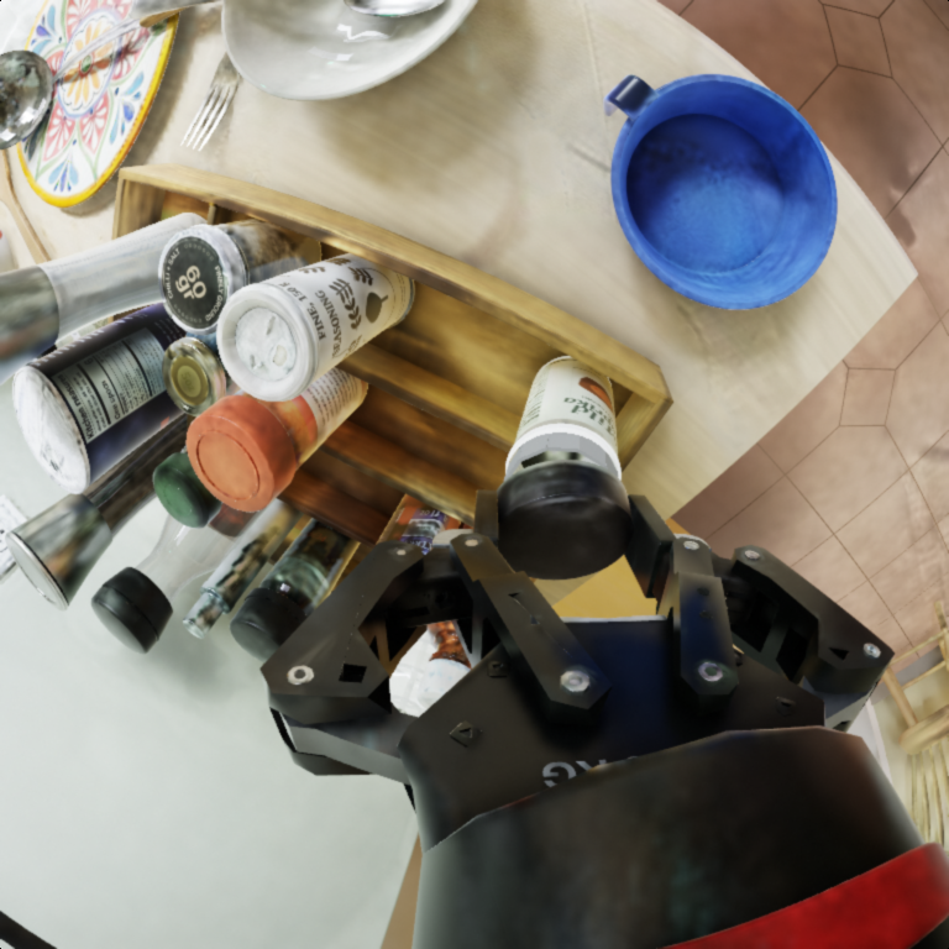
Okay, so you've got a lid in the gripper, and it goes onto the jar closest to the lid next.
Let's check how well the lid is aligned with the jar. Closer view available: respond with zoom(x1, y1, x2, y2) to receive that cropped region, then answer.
zoom(460, 390, 690, 620)
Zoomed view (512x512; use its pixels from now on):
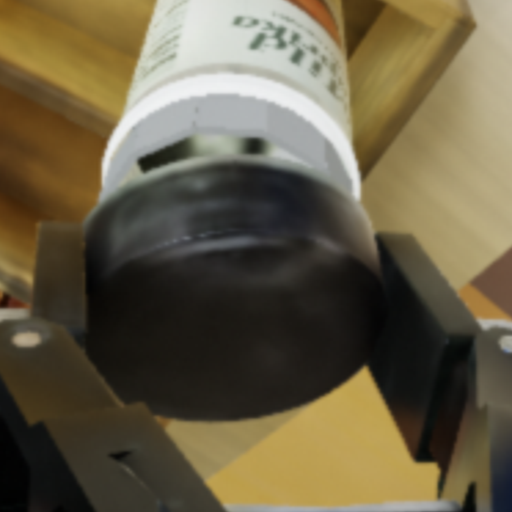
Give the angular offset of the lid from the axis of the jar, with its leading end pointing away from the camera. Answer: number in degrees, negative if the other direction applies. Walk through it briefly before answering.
Leading end at (222, 263)
10 mm back along its center line: (228, 311)
If it were straight, that would be at (218, 301)
The difference has a component of 9.9 px further from the camera
At about 4.81 px/mm, that's 9.9 / 4.81 = 2.1 mm
Its tail end leans asin(2.1 / 10) = 12° that way, so its leading end points nearer to the camera
So: -12
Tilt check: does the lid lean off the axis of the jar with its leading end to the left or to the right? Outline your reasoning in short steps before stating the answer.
Leading end at (222, 263)
10 mm back along its center line: (228, 311)
If it were straight, that would be at (218, 301)
The difference has a component of 11.2 px to the right
At about 6.21 px/mm, that's 11.2 / 6.21 = 1.8 mm
Its tail end leans asin(1.8 / 10) = 10° that way, so its leading end points to the left
So: Left
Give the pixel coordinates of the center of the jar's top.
(224, 239)
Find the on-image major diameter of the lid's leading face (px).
306 px
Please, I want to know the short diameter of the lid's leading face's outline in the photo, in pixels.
197 px
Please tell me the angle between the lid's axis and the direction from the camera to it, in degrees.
50 deg
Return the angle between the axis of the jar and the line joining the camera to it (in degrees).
36 deg
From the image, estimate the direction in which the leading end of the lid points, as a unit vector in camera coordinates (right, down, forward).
[0.04, -0.71, 0.70]
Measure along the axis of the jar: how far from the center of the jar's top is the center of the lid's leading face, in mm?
7.5 mm
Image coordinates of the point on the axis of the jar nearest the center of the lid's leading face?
(220, 265)
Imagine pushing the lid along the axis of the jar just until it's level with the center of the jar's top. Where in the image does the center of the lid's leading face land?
(226, 237)
